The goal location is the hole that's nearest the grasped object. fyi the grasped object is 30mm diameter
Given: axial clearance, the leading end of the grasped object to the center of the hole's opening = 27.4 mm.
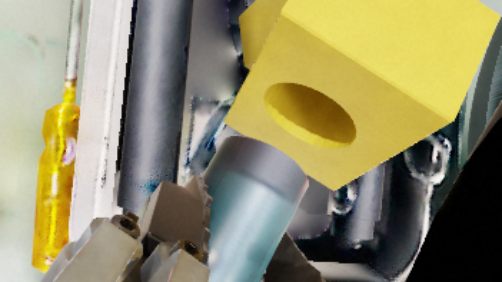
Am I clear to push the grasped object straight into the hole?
No. Move the grasped object 4.8 mm right and 10.8 mm away from the camera. Then push it straight in.
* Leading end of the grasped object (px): (265, 163)
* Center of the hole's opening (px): (308, 117)
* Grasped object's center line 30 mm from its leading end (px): (219, 246)
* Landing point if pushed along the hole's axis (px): (304, 96)
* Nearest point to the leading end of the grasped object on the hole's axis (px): (272, 181)
